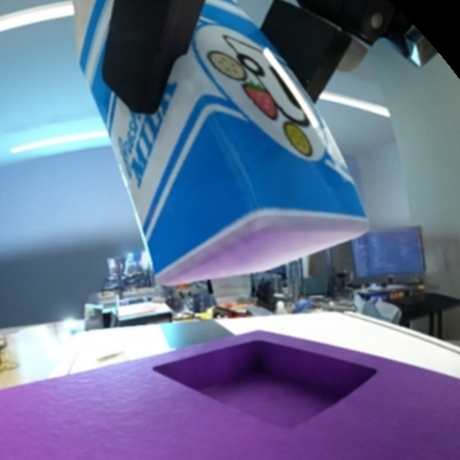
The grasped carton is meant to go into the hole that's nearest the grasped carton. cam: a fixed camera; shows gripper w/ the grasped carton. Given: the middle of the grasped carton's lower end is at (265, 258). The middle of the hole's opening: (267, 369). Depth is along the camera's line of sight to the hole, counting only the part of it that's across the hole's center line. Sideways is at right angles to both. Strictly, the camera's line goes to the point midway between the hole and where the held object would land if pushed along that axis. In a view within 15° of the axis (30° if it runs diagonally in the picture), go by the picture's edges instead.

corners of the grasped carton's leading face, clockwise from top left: (155, 289), (264, 230), (373, 232), (265, 271)
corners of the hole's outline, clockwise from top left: (145, 367), (256, 339), (381, 370), (287, 433)
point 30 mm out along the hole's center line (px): (263, 235)
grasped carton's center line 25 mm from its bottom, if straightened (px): (249, 147)
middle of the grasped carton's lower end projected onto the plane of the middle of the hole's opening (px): (267, 369)
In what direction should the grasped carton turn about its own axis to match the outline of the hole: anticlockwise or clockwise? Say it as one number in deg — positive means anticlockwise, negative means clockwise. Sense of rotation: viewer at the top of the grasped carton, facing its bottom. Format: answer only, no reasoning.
5
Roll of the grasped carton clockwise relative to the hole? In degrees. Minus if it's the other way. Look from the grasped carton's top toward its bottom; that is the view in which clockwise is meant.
5
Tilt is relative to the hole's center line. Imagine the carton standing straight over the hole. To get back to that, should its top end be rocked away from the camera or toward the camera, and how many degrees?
Toward the camera, 8 degrees.
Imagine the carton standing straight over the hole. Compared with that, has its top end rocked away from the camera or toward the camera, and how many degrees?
Away from the camera, 8 degrees.
